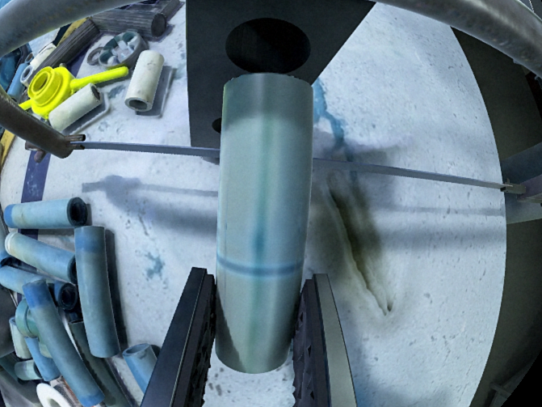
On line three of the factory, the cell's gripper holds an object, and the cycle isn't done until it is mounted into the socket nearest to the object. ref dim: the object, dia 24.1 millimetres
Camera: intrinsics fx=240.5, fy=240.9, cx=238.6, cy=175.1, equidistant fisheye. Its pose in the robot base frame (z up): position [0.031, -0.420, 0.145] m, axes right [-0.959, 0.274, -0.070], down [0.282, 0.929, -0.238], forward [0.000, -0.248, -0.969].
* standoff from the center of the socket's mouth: 14.6 mm
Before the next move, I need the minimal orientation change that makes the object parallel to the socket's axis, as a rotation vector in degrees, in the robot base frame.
[14, -5, 0]
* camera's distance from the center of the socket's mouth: 7.6 cm
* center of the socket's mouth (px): (267, 50)
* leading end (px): (268, 89)
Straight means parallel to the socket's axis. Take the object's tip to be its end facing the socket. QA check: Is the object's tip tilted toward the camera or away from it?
The tip is tilted 15° toward the camera.
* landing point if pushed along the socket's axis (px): (269, 50)
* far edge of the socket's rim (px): (267, 75)
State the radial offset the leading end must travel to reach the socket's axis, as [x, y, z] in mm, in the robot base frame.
[0.4, -0.1, 0.2]
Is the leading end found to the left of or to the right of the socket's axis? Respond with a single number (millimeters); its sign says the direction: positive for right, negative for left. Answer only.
0.4
